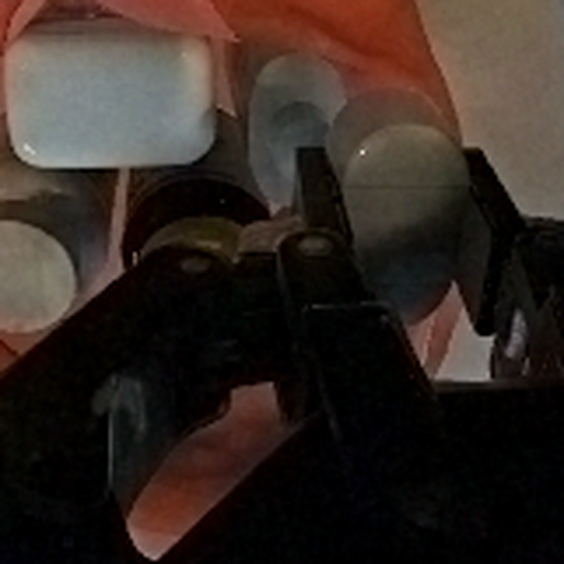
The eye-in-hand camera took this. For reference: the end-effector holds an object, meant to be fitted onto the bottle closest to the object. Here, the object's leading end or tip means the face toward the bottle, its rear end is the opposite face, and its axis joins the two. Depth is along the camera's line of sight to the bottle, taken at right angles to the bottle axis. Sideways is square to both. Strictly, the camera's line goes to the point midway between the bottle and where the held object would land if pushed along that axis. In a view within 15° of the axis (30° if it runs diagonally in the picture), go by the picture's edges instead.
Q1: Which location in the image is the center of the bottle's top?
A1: [307, 151]
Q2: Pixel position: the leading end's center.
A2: [382, 188]
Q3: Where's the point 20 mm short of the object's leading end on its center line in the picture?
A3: [398, 235]
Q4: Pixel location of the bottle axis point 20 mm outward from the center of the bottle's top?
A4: [320, 181]
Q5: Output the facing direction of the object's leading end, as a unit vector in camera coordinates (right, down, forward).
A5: [0.03, -0.34, 0.94]
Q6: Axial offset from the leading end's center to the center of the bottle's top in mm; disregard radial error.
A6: 42 mm
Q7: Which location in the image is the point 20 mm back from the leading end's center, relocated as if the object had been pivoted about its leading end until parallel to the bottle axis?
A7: [407, 230]
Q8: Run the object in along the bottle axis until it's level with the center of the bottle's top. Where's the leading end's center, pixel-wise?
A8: [342, 121]
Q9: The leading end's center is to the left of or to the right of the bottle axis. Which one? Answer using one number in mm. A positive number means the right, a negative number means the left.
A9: 12
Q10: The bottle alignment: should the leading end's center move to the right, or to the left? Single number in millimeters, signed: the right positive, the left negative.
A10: -12
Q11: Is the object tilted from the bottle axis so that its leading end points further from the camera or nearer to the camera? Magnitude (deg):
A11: Nearer, 1°
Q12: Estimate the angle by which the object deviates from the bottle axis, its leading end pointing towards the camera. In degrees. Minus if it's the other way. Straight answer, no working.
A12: 1
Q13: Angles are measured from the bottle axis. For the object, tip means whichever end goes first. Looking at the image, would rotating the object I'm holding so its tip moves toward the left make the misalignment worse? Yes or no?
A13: No
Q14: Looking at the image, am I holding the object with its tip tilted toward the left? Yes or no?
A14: No
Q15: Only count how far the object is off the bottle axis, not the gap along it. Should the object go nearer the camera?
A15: No
